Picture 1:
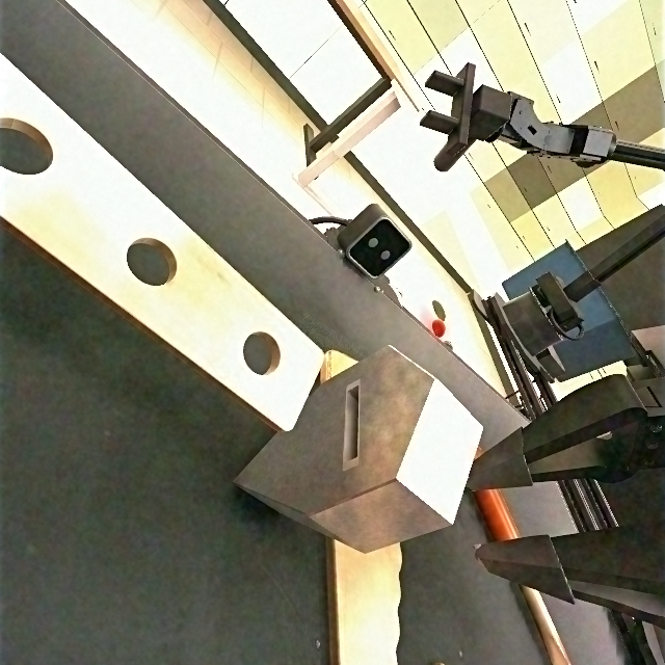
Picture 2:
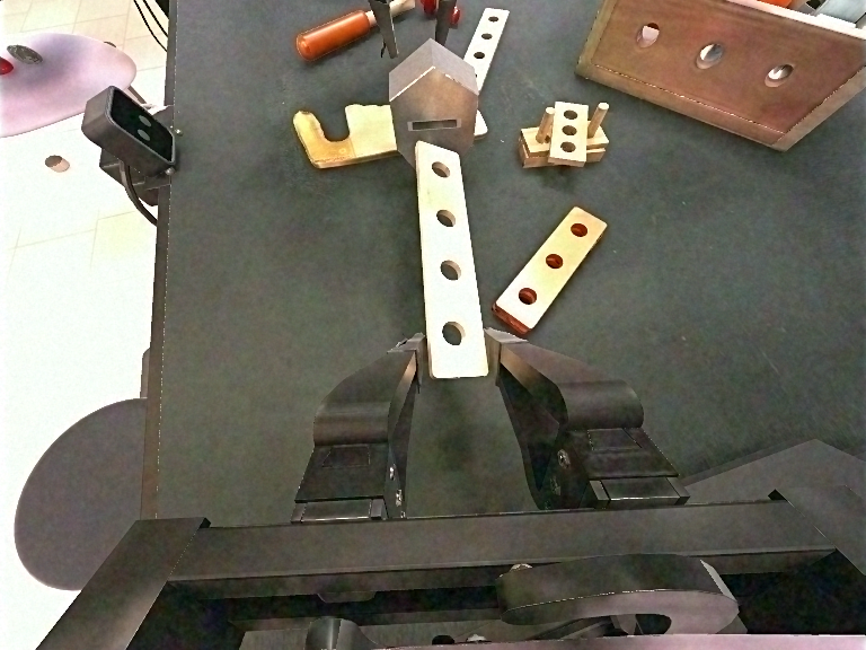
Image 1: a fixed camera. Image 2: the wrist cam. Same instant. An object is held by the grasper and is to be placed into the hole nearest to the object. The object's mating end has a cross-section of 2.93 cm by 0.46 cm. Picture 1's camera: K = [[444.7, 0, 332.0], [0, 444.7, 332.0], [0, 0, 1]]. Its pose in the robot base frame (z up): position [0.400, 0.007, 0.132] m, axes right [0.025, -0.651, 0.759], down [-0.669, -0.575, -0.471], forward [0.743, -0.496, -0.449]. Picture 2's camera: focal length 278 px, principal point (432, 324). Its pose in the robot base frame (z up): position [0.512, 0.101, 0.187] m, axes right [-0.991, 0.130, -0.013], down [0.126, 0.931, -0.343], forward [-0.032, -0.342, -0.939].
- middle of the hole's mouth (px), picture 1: (352, 421)
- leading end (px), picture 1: (305, 393)
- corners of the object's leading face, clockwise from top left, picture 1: (317, 357), (326, 355), (291, 433), (281, 434)
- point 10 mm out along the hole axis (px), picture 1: (332, 404)
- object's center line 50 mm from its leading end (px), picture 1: (174, 284)
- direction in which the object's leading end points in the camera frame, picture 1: [0.64, 0.62, 0.45]
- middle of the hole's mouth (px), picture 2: (434, 124)
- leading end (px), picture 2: (437, 149)
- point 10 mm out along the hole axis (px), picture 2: (435, 135)
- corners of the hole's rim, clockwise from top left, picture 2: (411, 122), (457, 119), (456, 127), (412, 130)
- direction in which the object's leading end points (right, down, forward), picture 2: [-0.07, -0.93, 0.35]
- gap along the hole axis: 19.0 mm
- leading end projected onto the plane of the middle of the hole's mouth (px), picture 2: (435, 129)
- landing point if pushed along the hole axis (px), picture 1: (344, 425)

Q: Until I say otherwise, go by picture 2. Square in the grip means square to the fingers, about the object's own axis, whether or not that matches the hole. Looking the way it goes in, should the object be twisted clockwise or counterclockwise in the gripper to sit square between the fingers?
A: It should be twisted counterclockwise in the gripper.

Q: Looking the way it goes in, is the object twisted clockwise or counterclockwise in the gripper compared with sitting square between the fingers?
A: It's twisted clockwise in the gripper.

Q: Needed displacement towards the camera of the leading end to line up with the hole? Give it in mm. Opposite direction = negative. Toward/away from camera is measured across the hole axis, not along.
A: +3.1

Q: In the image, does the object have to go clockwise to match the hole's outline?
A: No.

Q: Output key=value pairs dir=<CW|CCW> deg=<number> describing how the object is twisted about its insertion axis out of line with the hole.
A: dir=CW deg=23

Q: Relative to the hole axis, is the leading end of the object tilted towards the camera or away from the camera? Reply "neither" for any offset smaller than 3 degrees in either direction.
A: neither

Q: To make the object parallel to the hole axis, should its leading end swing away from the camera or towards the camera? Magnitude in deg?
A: 0 degrees

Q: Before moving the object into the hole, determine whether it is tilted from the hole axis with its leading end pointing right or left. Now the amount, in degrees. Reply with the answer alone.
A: left, 1 degree
